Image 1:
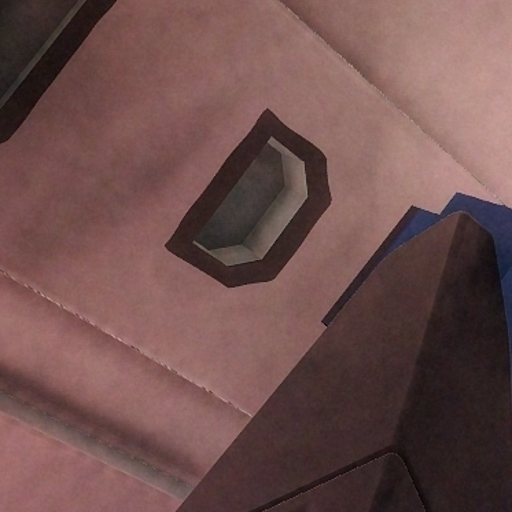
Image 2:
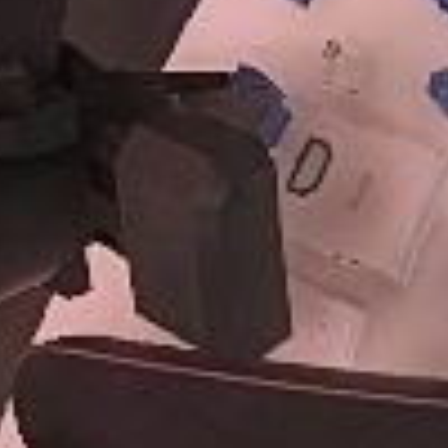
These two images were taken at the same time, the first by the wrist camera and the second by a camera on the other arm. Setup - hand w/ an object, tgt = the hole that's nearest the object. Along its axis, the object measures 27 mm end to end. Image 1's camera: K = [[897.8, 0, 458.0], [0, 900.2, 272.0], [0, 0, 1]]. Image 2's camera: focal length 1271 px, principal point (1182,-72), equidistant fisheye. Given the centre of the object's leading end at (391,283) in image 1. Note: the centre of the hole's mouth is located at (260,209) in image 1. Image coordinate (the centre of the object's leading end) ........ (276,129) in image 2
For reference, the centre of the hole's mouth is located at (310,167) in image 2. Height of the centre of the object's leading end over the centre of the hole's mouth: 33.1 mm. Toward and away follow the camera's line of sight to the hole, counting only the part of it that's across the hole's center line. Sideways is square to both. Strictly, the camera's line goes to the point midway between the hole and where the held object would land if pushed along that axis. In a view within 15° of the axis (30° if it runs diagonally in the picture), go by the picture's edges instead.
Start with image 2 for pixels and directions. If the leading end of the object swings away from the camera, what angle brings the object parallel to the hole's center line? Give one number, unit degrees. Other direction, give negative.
1
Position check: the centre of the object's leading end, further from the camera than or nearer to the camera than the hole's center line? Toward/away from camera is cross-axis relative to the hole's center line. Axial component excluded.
Nearer
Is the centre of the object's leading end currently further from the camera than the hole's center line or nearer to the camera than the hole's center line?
Nearer
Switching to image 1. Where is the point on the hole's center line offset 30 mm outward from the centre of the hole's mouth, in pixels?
(337,255)
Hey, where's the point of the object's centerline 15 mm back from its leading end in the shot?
(454,316)
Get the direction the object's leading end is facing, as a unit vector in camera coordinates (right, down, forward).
[-0.49, -0.21, 0.85]
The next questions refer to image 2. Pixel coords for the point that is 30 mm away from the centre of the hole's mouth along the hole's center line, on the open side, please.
(268,131)
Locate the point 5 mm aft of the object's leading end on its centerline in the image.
(269,123)
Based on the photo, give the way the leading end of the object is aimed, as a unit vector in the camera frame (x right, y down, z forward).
[-0.03, 0.58, 0.81]
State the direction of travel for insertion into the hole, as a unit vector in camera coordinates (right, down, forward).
[-0.03, 0.56, 0.82]
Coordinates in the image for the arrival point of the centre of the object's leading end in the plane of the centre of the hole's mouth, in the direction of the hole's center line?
(322,169)
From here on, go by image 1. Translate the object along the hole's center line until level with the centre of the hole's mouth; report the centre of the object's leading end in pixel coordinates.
(296,227)
